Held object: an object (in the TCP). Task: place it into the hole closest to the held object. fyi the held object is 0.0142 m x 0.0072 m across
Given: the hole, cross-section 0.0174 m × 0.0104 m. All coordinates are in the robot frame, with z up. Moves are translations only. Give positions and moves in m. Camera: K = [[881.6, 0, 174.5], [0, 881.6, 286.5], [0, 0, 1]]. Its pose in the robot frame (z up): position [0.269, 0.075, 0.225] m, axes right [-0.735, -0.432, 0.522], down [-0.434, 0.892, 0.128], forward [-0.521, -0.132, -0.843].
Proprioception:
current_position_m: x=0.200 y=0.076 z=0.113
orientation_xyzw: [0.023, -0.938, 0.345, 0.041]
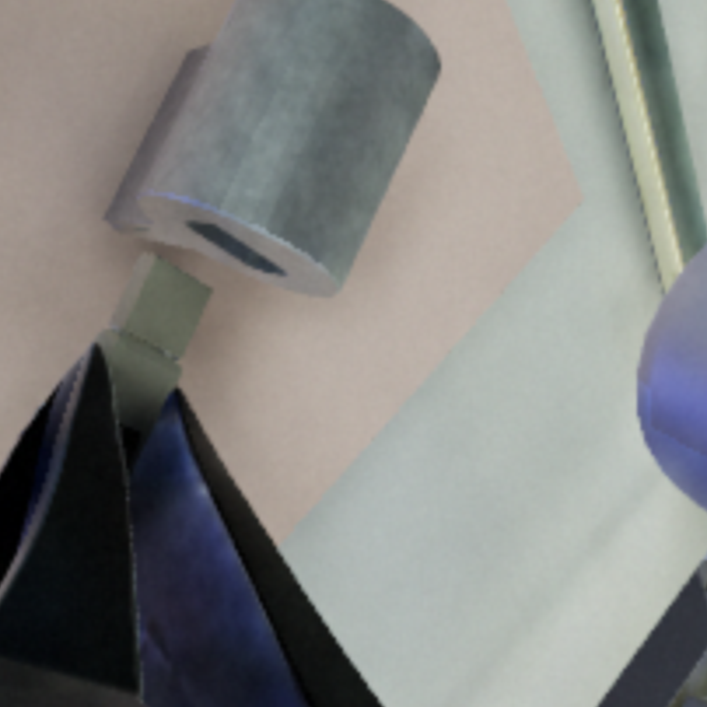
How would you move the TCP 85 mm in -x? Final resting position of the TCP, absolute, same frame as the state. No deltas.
x=0.115 y=0.076 z=0.113
